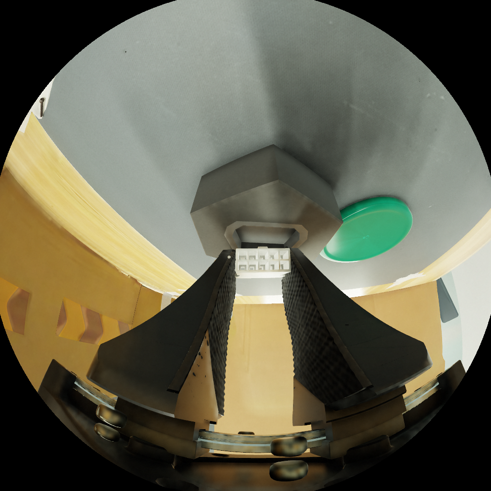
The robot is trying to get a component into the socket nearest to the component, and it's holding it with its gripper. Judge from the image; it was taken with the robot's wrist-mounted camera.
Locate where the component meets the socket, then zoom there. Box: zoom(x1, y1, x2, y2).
zoom(170, 150, 330, 310)
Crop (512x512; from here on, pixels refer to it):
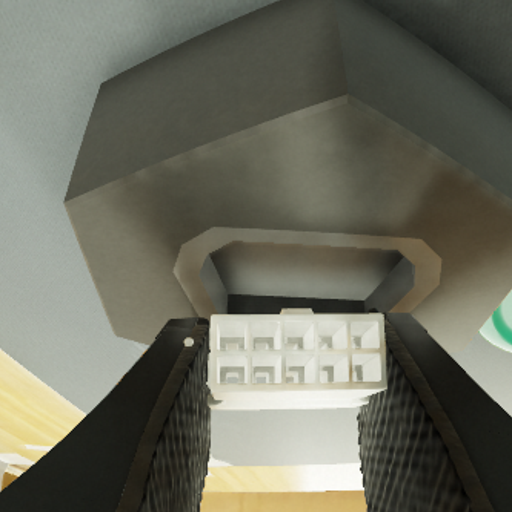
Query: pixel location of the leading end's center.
[289, 324]
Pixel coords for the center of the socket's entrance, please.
[305, 293]
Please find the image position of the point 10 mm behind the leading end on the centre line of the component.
[290, 392]
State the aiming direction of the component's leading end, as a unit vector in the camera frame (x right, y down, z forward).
[-0.01, -0.97, 0.24]
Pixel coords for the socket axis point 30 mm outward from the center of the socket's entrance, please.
[306, 475]
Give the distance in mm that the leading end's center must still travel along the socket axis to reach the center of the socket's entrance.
8.8 mm
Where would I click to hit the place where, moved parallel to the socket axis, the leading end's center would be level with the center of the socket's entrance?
[289, 273]
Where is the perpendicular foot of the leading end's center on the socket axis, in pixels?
[306, 341]
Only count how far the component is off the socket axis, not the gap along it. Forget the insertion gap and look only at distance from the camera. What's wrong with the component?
Too close to the camera.
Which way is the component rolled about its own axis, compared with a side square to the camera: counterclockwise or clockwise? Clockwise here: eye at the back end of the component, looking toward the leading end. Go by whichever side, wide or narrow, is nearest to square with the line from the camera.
clockwise
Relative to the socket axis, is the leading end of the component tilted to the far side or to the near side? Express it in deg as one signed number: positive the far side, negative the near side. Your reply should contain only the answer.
-15
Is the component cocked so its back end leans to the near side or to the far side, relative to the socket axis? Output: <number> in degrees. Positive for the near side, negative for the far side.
-15
